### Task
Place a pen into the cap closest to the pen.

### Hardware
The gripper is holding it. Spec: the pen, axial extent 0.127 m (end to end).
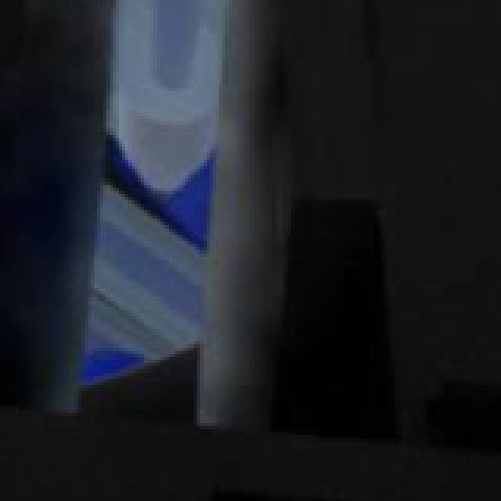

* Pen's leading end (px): [161, 199]
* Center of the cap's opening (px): [112, 406]
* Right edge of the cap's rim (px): [163, 414]
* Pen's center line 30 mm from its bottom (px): [175, 38]
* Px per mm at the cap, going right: 13.5
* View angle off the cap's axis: 21 degrees
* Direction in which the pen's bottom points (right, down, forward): [-0.01, 0.42, 0.91]
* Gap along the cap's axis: 21.5 mm
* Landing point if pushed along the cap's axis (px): [144, 317]
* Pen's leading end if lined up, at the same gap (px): [127, 294]

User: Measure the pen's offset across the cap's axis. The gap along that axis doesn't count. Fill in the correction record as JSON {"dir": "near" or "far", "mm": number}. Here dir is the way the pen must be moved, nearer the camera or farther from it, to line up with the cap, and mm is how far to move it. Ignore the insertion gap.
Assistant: {"dir": "near", "mm": 7.4}

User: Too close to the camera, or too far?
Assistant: Too far.

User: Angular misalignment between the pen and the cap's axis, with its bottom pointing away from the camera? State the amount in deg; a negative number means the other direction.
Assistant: 5

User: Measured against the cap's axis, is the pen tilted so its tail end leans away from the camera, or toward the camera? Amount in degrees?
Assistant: Toward, 5 degrees

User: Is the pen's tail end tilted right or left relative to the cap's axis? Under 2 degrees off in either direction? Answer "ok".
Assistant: ok
